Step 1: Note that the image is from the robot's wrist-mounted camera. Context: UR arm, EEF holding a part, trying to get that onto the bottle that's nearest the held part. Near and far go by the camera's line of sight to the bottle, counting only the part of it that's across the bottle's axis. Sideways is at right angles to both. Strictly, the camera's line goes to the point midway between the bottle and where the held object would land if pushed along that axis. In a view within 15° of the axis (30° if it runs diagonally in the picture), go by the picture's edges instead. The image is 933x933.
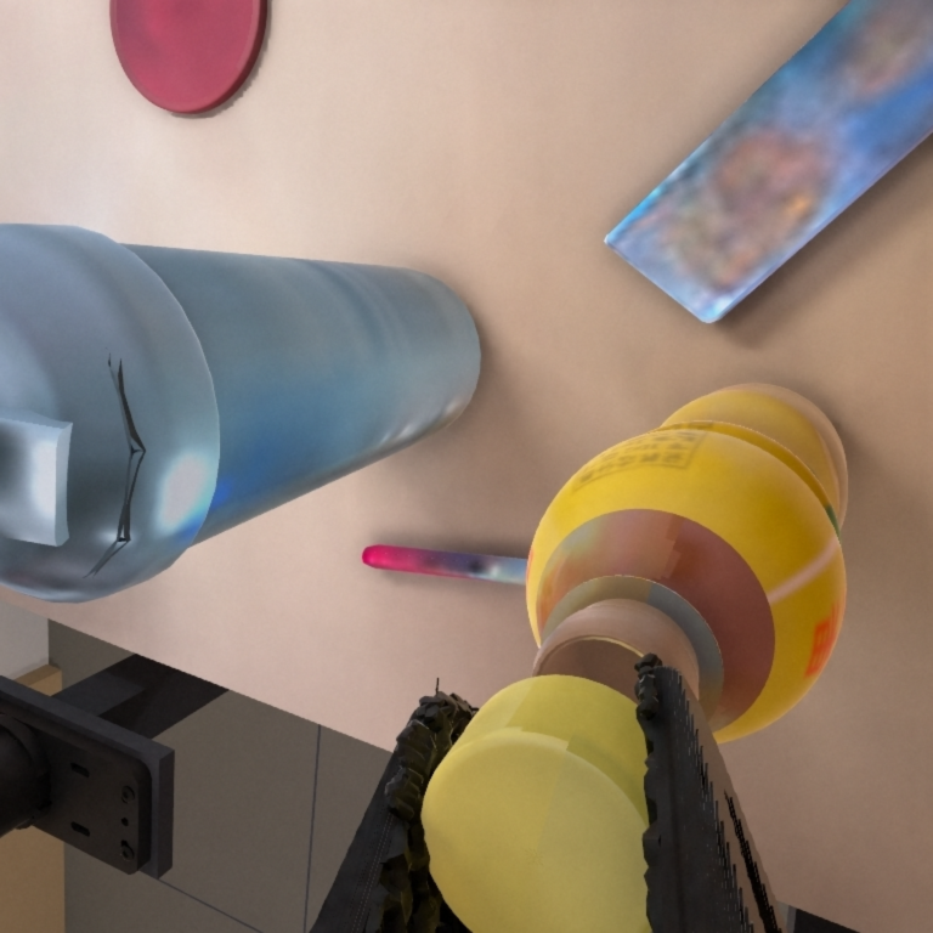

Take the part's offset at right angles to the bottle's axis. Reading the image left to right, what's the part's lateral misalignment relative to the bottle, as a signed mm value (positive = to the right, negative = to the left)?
+2.1 mm

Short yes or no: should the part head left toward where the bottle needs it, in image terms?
Yes

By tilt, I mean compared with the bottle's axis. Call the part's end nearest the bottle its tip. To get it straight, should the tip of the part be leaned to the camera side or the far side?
Lean it 4° to the camera side.

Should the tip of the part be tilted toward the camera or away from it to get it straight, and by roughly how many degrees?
Toward the camera, 4°

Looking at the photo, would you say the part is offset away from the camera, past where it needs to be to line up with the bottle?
No

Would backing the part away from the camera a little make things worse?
No

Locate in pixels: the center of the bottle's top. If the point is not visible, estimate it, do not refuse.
(602, 704)

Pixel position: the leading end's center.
(570, 784)

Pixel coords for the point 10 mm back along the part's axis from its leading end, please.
(550, 824)

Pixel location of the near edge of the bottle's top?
(639, 644)

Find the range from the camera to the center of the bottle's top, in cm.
14.3 cm

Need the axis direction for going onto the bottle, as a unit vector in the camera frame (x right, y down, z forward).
[0.42, -0.19, 0.89]

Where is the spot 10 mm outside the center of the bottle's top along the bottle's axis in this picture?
(584, 733)

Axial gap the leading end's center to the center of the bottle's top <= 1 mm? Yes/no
no

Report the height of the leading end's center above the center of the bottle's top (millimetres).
25.7

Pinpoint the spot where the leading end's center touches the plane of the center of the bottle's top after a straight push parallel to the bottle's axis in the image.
(621, 700)

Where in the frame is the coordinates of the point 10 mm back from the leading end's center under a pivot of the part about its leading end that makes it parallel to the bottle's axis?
(545, 827)
